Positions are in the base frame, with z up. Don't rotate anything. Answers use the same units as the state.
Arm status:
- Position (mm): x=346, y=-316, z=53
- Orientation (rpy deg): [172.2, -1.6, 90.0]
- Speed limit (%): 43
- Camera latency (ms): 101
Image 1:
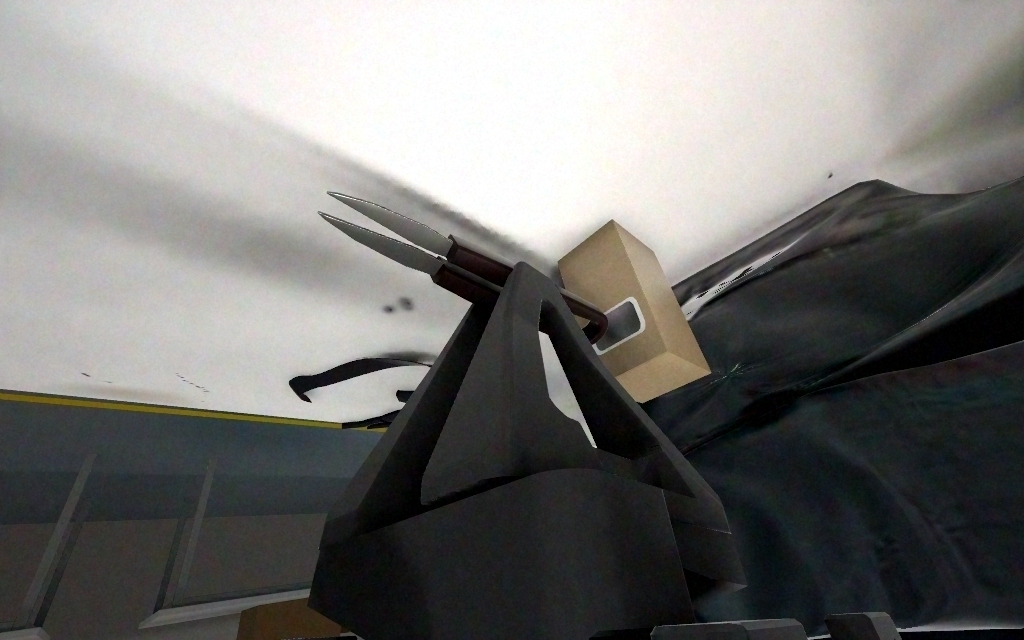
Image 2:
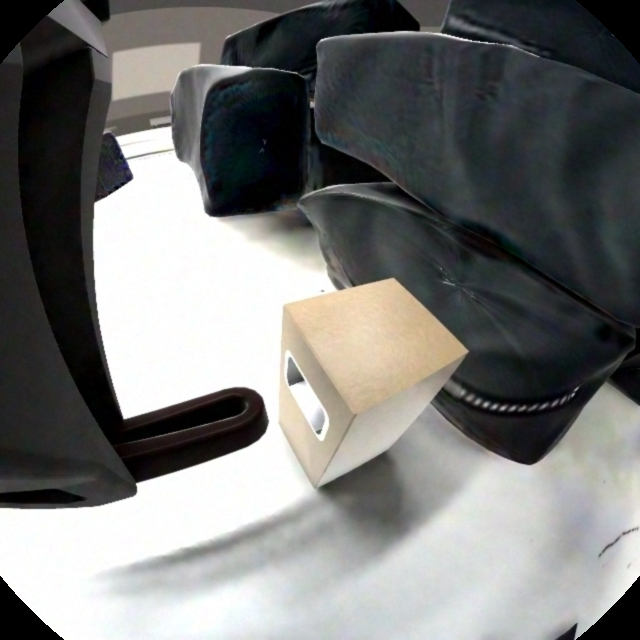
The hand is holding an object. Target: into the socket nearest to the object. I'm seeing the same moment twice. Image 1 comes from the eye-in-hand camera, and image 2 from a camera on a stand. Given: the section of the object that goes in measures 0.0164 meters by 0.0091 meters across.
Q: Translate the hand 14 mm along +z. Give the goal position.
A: x=346, y=-316, z=67

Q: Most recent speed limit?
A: 43%
